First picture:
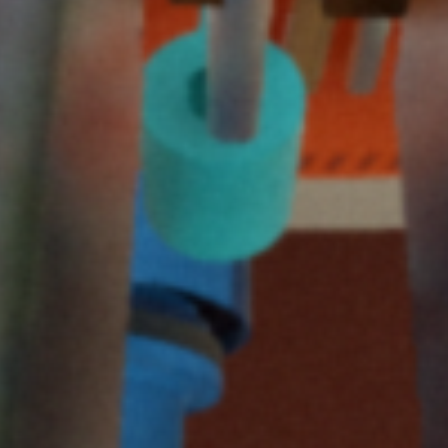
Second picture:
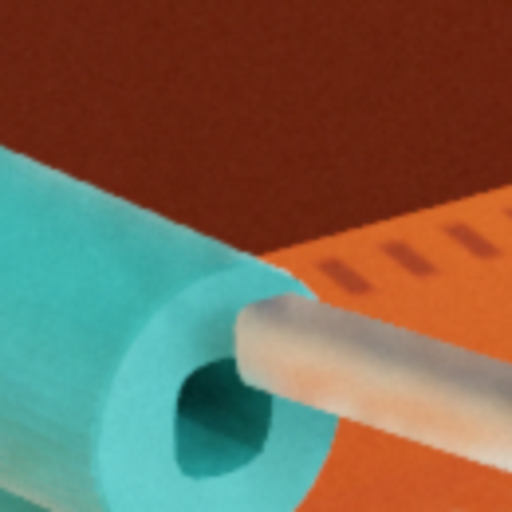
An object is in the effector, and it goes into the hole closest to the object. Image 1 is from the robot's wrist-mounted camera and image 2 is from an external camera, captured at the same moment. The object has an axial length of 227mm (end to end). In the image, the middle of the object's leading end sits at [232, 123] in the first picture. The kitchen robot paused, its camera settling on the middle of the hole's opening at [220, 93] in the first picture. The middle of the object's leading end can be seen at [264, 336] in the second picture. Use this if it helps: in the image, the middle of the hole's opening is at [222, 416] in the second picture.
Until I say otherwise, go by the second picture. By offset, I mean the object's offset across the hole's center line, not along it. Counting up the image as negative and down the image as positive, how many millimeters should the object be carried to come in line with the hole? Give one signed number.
+5 mm
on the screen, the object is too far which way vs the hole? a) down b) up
b
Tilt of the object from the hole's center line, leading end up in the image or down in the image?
Down
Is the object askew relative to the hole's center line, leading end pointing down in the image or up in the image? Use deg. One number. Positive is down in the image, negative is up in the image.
+4
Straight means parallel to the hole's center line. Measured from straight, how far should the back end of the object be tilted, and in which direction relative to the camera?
3°, away from the camera
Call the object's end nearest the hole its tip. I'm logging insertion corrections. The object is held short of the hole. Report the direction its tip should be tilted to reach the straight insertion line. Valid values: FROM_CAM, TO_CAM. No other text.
TO_CAM
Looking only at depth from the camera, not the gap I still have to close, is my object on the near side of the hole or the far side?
It's on the near side.
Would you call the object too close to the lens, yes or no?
Yes
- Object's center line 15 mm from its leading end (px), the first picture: [236, 62]
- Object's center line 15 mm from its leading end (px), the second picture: [431, 391]
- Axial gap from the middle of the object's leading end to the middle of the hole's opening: 5 mm
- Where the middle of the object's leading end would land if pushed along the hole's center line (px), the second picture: [205, 310]
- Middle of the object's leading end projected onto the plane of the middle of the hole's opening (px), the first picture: [231, 146]
